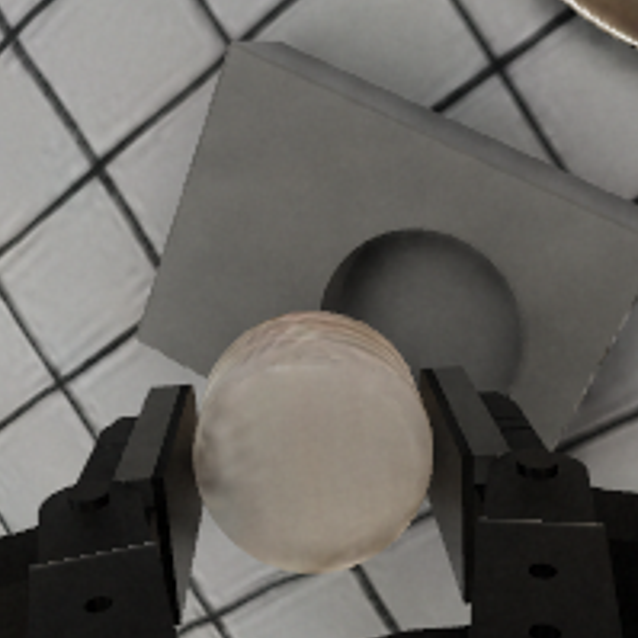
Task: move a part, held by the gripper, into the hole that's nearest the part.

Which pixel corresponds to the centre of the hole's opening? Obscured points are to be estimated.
x=417, y=336
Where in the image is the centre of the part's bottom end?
x=310, y=418
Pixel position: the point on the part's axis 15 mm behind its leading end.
x=313, y=456
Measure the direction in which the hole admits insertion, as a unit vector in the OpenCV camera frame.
[0.37, -0.26, 0.89]
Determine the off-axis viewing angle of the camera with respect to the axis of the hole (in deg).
23
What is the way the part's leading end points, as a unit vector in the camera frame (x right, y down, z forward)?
[-0.04, -0.29, 0.96]
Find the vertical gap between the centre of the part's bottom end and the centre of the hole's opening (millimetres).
31.0
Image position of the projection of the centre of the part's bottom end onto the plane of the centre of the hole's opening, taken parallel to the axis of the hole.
x=369, y=363
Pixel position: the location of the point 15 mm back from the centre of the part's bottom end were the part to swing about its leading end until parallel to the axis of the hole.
x=274, y=452
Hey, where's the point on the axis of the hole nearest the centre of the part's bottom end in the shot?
x=365, y=388
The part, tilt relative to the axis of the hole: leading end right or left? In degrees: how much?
24° left
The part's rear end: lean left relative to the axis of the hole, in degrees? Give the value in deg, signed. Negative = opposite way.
-24
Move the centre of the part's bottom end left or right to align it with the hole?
right
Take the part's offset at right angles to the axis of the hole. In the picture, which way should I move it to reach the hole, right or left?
right
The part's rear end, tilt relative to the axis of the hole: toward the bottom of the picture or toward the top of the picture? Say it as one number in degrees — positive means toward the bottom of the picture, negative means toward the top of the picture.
1
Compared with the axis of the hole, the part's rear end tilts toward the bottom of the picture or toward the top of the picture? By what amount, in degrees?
1° down
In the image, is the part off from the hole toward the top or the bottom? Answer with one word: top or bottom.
bottom
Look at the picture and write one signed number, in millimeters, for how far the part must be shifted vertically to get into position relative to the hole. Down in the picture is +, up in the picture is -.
-6.9 mm
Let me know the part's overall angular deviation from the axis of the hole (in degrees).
24
